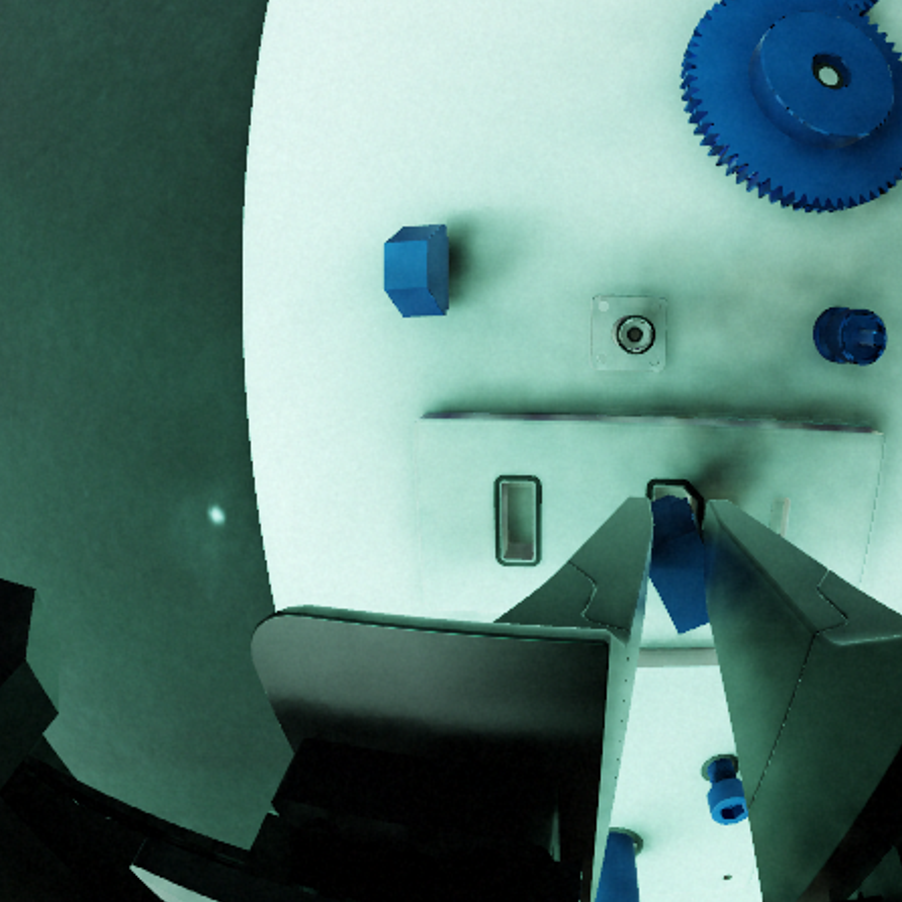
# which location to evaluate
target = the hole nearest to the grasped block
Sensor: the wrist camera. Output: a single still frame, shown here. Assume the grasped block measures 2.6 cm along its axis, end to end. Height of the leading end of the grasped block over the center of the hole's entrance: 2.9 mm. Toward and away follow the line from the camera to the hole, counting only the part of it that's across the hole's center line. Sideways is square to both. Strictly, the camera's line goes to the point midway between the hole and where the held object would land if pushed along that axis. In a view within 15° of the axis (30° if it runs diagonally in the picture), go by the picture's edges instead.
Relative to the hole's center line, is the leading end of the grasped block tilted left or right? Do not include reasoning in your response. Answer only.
Right

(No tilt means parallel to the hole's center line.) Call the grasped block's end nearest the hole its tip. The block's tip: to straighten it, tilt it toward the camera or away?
Away, by 3°.

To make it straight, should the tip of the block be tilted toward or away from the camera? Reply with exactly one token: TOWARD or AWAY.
AWAY
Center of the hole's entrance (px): [673, 524]
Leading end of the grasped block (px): [675, 526]
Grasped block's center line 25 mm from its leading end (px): [686, 582]
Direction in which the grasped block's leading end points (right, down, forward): [0.06, -0.37, 0.93]
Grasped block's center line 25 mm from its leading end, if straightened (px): [696, 570]
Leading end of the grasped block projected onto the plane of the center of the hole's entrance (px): [673, 522]
